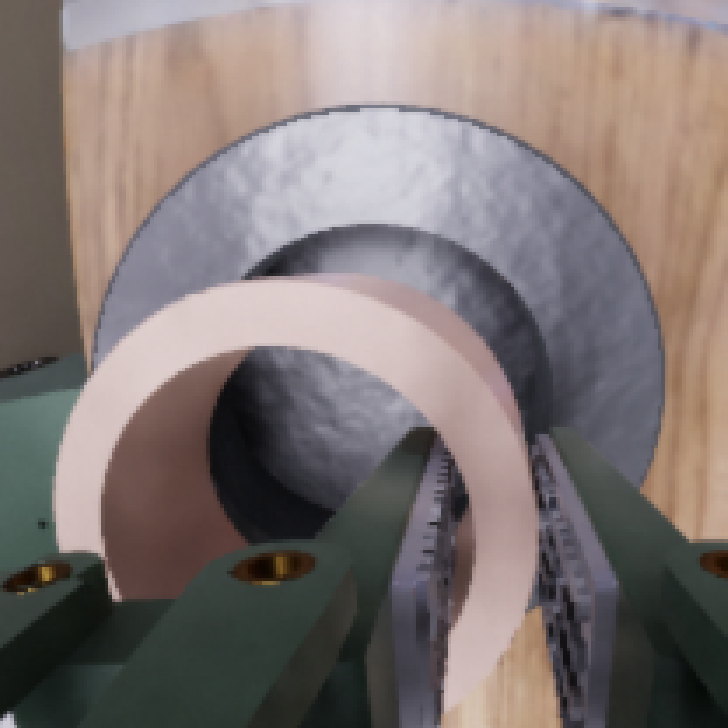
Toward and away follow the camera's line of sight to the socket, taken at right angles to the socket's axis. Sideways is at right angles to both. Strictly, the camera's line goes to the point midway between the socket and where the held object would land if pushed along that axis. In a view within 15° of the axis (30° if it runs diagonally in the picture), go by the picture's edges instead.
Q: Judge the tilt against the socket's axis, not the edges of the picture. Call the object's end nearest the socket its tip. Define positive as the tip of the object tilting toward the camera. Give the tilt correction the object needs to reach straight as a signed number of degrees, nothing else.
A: 3

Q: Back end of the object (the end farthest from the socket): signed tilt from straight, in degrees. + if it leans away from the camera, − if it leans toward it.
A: -3°

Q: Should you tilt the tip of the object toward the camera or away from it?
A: toward

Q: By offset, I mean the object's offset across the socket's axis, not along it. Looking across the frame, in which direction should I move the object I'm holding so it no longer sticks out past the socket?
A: To the right.

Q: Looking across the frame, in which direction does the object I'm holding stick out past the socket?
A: To the left.

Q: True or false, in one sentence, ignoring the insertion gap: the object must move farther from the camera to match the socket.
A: False, it must not move farther from the camera.

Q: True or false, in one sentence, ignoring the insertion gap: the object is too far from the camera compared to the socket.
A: True, it is too far from the camera.

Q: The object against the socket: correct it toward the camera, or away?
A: toward the camera

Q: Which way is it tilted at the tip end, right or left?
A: right

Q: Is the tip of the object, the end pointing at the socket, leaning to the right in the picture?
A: Yes

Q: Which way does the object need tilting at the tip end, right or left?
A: Left
